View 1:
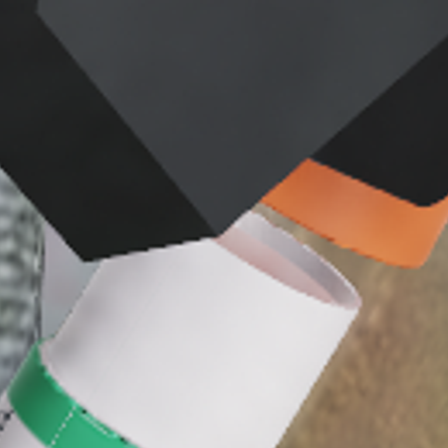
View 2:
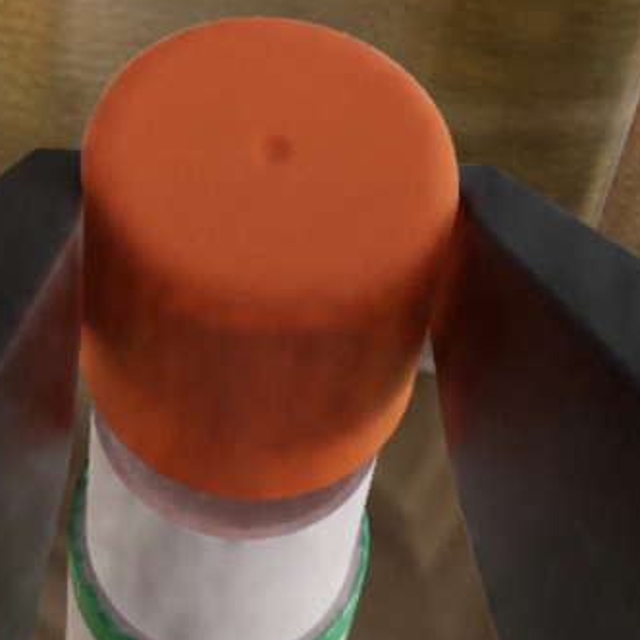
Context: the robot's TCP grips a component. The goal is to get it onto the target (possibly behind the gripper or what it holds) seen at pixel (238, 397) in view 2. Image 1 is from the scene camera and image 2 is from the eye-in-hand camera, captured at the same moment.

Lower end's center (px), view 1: (302, 197)
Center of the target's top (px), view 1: (257, 240)
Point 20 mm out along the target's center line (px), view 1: (368, 59)
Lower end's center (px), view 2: (247, 337)
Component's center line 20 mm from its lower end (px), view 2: (268, 175)
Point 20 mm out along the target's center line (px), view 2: (262, 237)
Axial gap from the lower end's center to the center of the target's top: 5.6 mm
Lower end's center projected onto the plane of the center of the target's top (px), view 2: (241, 378)
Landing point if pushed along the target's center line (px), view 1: (271, 247)

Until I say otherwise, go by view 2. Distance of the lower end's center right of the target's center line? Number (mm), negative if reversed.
0.0

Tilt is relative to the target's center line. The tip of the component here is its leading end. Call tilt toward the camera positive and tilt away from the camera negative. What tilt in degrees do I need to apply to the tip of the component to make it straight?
+2°

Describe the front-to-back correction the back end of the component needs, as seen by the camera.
Leaning away from the camera

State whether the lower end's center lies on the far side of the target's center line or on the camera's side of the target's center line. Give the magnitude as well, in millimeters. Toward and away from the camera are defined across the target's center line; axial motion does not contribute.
Far side, 1.6 mm

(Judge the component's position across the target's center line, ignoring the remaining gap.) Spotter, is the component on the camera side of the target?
No

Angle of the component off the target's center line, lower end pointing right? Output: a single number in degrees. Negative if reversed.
+1

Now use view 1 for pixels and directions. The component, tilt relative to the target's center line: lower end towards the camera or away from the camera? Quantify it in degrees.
0°
